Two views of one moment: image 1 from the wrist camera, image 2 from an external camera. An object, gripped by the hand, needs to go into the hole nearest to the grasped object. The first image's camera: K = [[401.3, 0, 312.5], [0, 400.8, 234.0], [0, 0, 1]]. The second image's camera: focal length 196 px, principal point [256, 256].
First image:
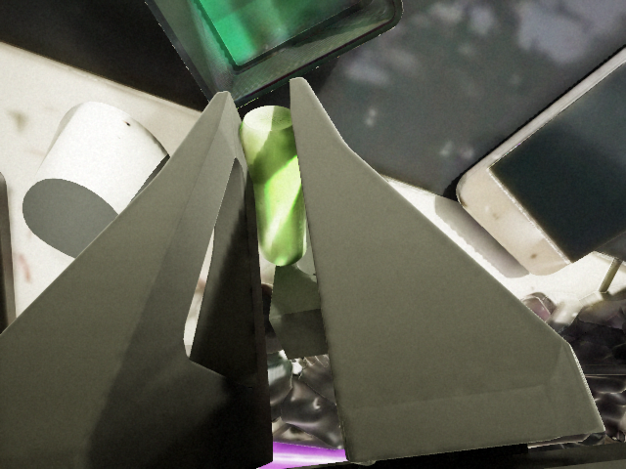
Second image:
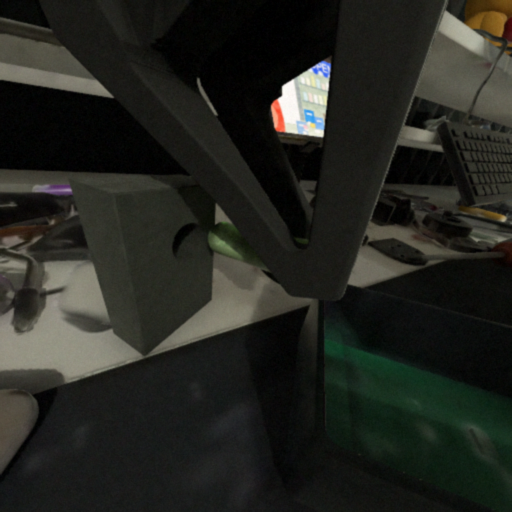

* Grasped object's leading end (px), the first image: [283, 254]
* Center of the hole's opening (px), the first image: [322, 258]
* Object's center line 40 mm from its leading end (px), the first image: [273, 146]
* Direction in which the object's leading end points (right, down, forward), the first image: [0.00, 0.68, 0.74]
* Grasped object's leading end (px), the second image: [218, 236]
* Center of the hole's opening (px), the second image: [189, 242]
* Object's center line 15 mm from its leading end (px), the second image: [242, 243]
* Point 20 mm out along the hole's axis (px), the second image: [231, 259]
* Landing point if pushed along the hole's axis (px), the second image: [208, 232]
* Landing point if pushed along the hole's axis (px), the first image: [287, 266]

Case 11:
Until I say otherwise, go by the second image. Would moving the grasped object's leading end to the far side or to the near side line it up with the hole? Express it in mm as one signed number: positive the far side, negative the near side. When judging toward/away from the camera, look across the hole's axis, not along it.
-9.4

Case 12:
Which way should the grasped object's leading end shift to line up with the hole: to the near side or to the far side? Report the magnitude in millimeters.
Near side, 9.4 mm

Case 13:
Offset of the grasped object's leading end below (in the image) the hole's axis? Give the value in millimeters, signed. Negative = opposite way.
-6.5

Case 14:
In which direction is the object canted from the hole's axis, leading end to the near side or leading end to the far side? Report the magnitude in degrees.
Far side, 17.2°

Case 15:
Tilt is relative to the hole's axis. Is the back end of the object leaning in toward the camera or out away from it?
toward

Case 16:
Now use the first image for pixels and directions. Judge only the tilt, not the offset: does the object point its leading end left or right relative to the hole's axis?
Left

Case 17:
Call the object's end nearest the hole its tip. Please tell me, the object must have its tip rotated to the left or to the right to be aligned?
To the right.

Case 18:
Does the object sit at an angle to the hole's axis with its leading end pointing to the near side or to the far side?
Far side

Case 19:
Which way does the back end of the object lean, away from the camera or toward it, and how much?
Toward the camera, 13.5 degrees.
